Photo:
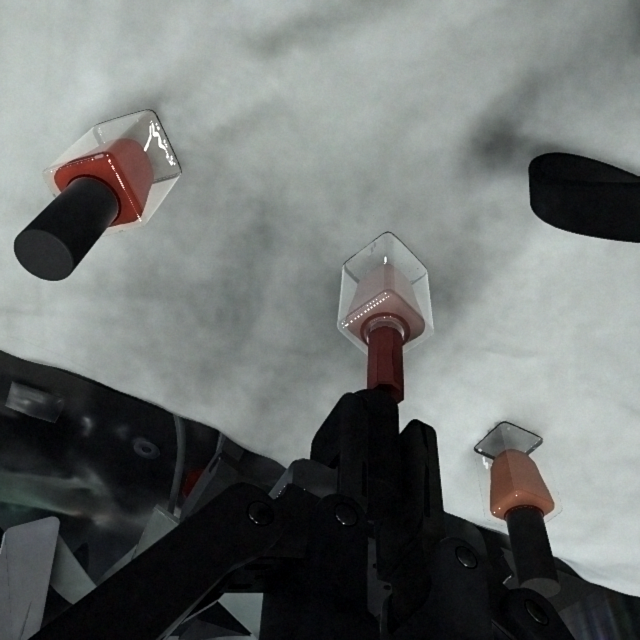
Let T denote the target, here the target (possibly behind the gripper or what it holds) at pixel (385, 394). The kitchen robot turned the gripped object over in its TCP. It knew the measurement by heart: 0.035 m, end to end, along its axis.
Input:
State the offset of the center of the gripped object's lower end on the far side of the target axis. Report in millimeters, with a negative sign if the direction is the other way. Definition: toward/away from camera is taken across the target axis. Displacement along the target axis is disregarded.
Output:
-3.2
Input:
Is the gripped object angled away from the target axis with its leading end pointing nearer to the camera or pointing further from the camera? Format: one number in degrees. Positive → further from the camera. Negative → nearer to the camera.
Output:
4
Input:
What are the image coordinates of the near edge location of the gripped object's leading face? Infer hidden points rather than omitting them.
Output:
(370, 387)
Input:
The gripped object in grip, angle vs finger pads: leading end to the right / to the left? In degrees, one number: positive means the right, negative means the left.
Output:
1
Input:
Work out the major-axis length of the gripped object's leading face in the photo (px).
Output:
55 px
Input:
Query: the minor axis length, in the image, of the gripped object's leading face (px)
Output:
41 px
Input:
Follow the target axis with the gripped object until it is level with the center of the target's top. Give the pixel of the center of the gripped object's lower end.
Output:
(371, 386)
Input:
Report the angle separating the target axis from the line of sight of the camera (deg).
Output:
45°
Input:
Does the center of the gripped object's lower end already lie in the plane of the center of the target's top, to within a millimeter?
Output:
No
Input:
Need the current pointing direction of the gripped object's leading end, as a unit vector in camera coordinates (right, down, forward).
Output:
[0.09, -0.55, 0.83]
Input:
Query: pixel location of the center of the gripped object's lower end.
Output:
(370, 409)
